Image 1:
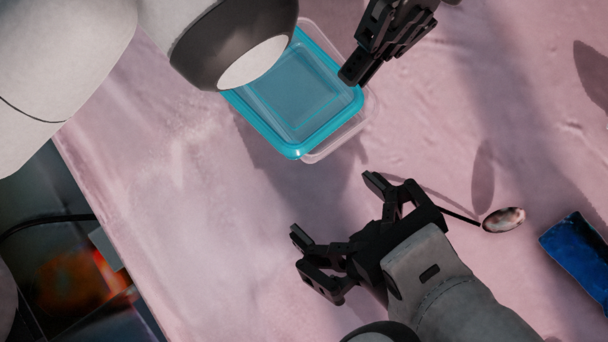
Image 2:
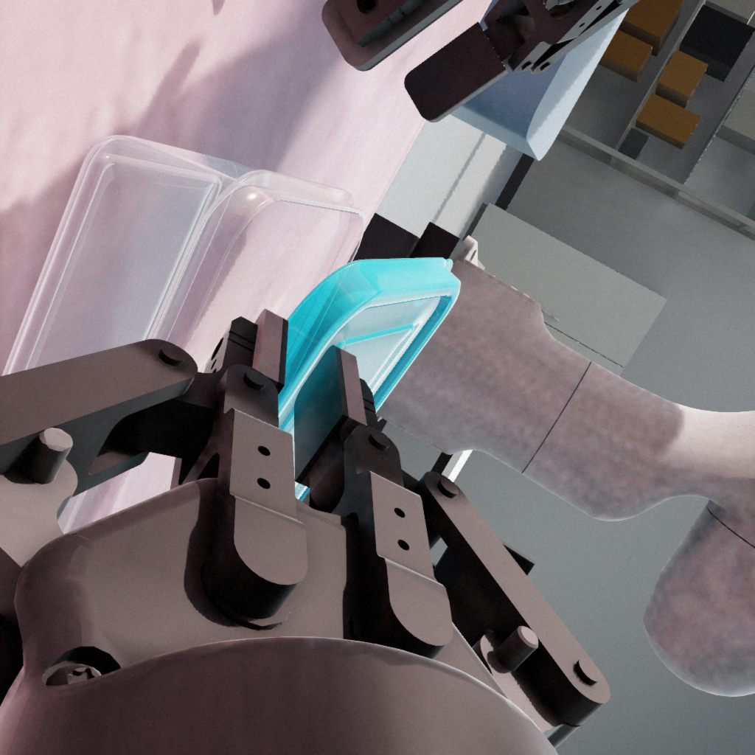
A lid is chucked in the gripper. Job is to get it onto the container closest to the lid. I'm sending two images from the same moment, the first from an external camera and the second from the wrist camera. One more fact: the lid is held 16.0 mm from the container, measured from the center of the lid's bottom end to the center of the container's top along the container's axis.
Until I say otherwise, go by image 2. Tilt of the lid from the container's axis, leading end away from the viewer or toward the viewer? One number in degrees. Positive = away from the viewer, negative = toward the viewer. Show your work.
Leading end at (291, 426)
10 mm back along its center line: (311, 444)
If it were straight, that would be at (314, 441)
The difference has a component of 0.2 px toward the viewer
At about 0.6 px/mm, that's 0.2 / 0.6 = 0.3 mm
Its back end leans asin(0.3 / 10) = 2° that way, so its leading end points away from the viewer
So: 2
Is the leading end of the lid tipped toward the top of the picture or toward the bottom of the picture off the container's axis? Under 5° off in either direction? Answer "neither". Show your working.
Leading end at (291, 426)
10 mm back along its center line: (311, 444)
If it were straight, that would be at (314, 441)
The difference has a component of 4.7 px toward the bottom of the picture
At about 2.89 px/mm, that's 4.7 / 2.89 = 1.6 mm
Its back end leans asin(1.6 / 10) = 9° that way, so its leading end points toward the top of the picture
So: up
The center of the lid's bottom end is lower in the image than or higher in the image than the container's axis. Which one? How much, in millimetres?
lower, 0.9 mm
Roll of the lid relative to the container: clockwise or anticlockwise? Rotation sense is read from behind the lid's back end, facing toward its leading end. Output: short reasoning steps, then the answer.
Across its leading end, its midline runs from (198, 563) to (405, 258)
Matched to the container, that would run from (189, 568) to (411, 258)
So it's rolled about 4° anticlockwise
So: anticlockwise
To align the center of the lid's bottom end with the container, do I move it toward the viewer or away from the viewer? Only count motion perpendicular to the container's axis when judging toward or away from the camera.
toward
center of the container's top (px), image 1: (306, 85)
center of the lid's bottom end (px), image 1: (284, 84)
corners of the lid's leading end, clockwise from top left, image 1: (196, 70), (277, 8), (373, 99), (292, 165)
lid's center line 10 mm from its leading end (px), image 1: (284, 80)
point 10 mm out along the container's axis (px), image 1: (306, 82)
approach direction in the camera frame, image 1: [-0.03, 0.29, 0.96]
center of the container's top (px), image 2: (238, 388)
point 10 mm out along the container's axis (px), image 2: (263, 404)
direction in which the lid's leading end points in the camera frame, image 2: [-0.74, -0.64, 0.23]
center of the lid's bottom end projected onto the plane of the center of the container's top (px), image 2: (254, 402)
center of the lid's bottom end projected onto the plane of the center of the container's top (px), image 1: (284, 90)
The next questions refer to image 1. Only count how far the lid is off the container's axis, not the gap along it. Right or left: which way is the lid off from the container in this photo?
It's off to the left.
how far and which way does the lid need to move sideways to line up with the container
22.1 mm right
